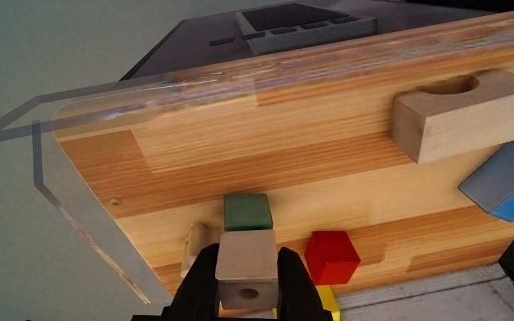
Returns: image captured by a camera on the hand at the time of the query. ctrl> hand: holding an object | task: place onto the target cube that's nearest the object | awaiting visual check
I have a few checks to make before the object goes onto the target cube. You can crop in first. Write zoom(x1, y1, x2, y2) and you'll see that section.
zoom(220, 190, 350, 320)
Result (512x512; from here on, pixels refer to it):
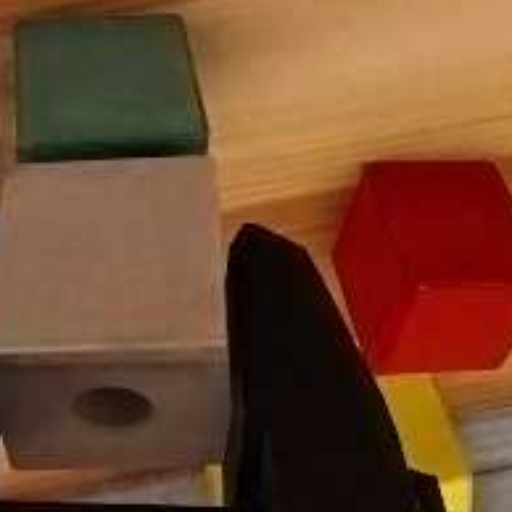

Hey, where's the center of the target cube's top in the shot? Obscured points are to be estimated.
(111, 207)

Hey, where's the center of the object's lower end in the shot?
(118, 220)

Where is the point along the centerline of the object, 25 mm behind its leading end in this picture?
(112, 384)

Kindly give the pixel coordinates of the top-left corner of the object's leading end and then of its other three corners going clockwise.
(3, 161), (216, 151), (223, 274), (32, 282)

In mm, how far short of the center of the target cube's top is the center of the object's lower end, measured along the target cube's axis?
5.1 mm

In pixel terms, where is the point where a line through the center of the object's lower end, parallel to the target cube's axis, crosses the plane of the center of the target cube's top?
(115, 193)

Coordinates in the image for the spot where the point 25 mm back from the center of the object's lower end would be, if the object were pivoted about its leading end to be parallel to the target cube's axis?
(138, 382)

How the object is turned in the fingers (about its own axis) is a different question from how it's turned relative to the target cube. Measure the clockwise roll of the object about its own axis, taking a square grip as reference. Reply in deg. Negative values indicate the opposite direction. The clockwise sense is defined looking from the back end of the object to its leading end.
-7.2

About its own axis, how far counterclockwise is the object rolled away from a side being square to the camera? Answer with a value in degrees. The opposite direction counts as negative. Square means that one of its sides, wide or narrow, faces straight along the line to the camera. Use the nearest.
6.6

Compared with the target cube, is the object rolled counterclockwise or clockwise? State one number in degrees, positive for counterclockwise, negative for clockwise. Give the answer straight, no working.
7.8

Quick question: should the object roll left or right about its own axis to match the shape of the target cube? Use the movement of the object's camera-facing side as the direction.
right

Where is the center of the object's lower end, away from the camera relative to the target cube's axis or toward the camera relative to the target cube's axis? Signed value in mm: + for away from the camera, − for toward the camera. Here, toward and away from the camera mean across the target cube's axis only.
-3.3

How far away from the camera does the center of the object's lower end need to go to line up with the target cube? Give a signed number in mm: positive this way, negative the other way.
3.3

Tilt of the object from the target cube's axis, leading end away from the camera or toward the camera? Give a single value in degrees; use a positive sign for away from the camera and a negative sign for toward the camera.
0.5

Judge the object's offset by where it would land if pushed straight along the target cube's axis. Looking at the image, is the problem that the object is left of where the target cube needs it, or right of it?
It's right of it.

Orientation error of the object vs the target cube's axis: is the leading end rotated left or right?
right
